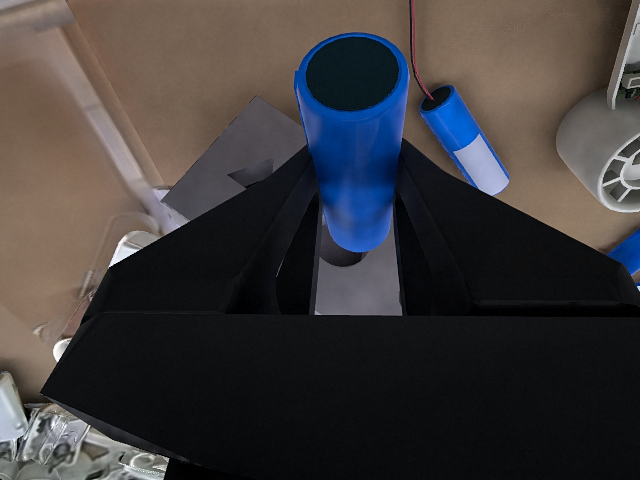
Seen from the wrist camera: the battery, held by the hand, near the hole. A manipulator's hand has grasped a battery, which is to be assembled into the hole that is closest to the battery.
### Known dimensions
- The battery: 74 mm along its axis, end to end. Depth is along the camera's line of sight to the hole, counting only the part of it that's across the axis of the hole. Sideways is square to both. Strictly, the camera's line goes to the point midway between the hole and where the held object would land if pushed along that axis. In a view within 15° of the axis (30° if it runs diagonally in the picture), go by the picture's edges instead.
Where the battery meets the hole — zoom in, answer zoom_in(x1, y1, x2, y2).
zoom_in(230, 60, 540, 370)
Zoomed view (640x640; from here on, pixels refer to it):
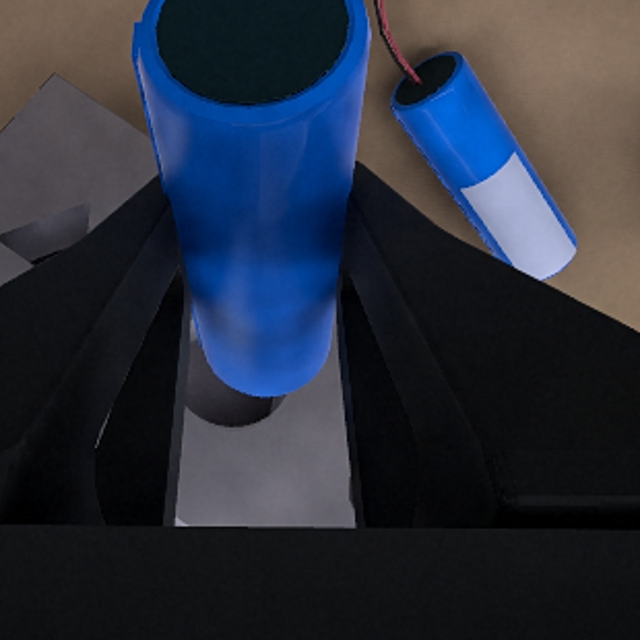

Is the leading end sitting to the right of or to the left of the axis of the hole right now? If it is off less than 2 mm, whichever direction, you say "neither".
right

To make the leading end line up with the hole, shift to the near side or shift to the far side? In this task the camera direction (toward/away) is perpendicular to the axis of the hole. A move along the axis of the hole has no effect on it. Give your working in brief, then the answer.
Leading end at (264, 340), hole at (229, 366)
Gap along the axis ≈ 33.1 mm
Pushed straight in, it lands at (234, 388)
Its miss has a component of 16.6 px to the near side
Scale that way ≈ 4.47 px/mm
Offset = 16.6 / 4.47 = 3.7 mm
=> far side

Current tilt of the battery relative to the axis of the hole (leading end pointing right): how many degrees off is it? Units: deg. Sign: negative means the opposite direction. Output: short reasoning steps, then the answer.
Leading end at (264, 340)
50 mm back along its center line: (256, 174)
If it were straight, that would be at (348, 209)
The difference has a component of 97.3 px left
At about 8.43 px/mm, that's 97.3 / 8.43 = 11.5 mm
Its back end leans asin(11.5 / 50) = 13° that way, so its leading end points right
=> 13
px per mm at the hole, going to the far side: 4.4
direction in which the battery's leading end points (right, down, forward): [0.11, 0.36, 0.93]
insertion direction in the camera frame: [-0.11, 0.27, 0.96]
